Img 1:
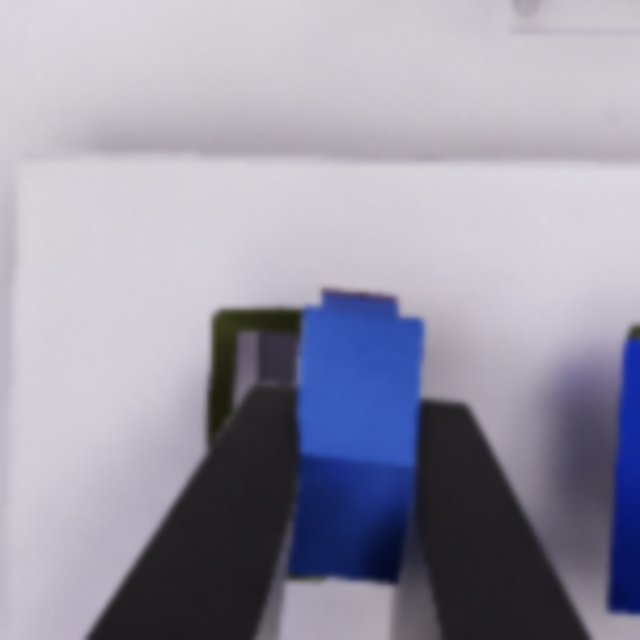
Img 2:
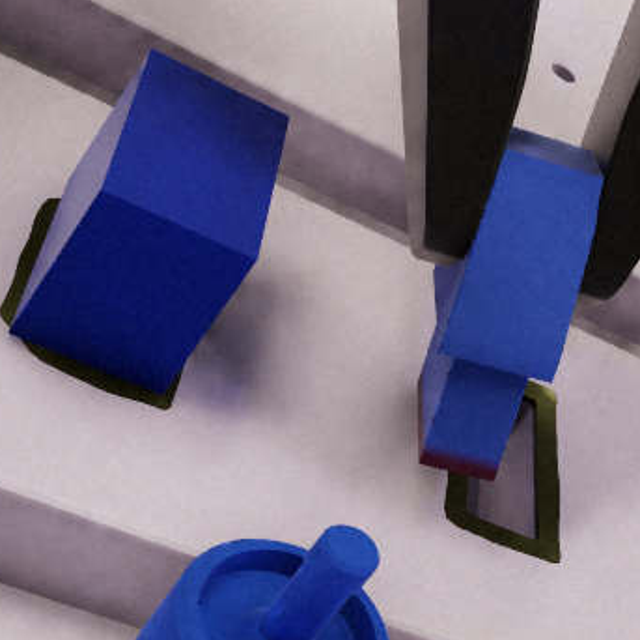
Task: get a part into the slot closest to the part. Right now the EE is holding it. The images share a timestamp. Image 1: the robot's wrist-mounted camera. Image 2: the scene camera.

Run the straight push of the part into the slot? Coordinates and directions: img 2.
Not yet. Swing the part's tail end 19° right and 12° closer to the camera, pivoting on its leading end. Roll it 5° counterclockwise, as seen from its tail end. Shift the part 4.8 mm right and 7.5 mm farther from the camera. Then guide it straight in.
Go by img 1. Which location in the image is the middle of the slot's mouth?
(271, 442)
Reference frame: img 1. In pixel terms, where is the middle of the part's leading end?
(348, 392)
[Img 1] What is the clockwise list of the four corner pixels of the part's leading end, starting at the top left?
(321, 288), (398, 294), (374, 492), (301, 485)
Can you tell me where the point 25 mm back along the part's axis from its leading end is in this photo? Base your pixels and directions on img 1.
(349, 511)
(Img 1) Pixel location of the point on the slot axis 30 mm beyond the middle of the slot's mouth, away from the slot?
(176, 464)
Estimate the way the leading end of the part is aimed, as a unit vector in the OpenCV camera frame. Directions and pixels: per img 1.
[0.11, -0.39, 0.91]
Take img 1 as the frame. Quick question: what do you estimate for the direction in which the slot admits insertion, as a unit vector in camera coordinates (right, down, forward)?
[0.32, -0.07, 0.94]
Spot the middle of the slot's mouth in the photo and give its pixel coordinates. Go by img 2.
(503, 453)
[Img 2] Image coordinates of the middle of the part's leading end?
(453, 429)
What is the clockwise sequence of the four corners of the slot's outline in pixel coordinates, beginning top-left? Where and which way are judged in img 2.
(470, 370), (537, 400), (540, 543), (465, 513)
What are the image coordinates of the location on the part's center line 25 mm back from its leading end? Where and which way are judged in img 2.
(546, 163)
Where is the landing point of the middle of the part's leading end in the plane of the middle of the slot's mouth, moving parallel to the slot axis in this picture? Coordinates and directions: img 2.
(429, 459)
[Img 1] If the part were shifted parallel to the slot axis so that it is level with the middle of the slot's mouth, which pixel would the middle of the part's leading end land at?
(357, 390)
